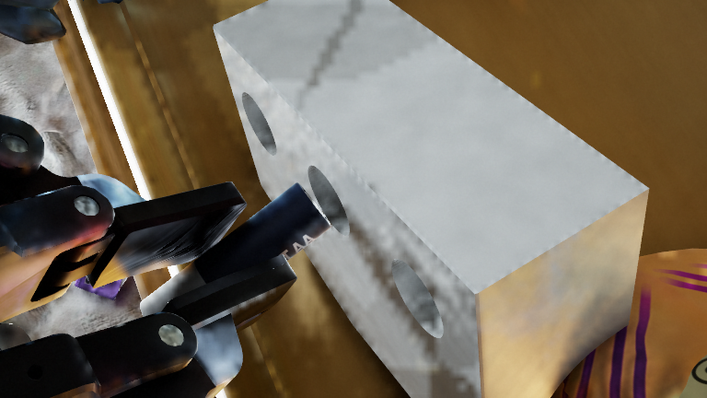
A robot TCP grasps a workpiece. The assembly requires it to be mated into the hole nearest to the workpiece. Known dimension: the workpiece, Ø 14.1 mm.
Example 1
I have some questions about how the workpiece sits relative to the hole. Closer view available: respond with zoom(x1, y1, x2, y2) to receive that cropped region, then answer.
zoom(150, 100, 380, 330)
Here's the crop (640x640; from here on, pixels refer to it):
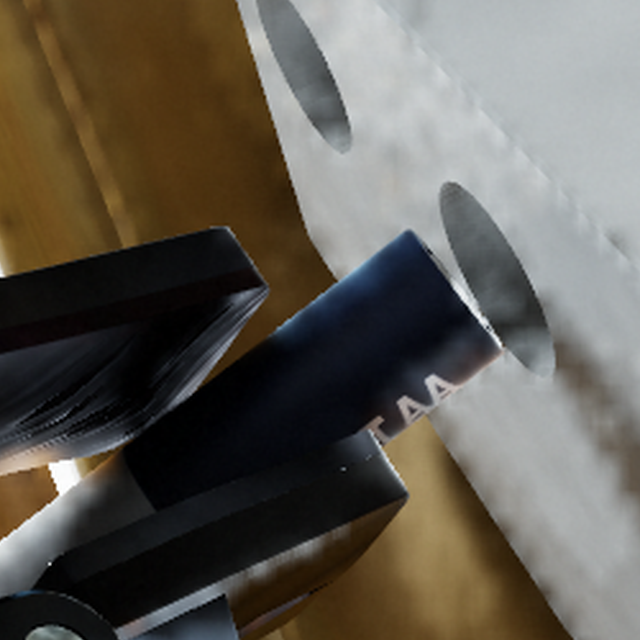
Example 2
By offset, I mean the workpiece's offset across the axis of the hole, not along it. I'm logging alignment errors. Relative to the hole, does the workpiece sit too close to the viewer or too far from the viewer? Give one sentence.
It sits too close to the viewer.
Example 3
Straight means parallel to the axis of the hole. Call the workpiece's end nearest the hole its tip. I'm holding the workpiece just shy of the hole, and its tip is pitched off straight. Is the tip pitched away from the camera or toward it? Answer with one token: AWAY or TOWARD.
TOWARD
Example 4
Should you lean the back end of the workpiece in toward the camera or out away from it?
toward
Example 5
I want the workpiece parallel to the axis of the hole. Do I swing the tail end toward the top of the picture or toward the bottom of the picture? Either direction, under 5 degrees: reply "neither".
up
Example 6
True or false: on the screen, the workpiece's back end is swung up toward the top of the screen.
False
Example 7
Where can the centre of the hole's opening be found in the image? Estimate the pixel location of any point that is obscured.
x=495, y=280
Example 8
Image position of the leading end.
x=460, y=287
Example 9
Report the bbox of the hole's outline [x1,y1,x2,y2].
[439, 180, 554, 377]
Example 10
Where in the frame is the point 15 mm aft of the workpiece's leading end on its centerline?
x=327, y=390
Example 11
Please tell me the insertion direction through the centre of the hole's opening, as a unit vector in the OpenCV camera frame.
[0.84, -0.46, 0.29]
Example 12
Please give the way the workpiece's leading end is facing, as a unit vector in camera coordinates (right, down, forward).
[0.79, -0.61, 0.00]
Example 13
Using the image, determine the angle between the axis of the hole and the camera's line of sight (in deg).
75 degrees
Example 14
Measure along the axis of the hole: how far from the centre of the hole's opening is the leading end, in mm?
4 mm
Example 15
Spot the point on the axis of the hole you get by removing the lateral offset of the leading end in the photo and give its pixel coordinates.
x=459, y=299
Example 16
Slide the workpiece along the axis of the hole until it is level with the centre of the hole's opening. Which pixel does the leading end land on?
x=496, y=268
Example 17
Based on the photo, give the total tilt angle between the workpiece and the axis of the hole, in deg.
19 degrees
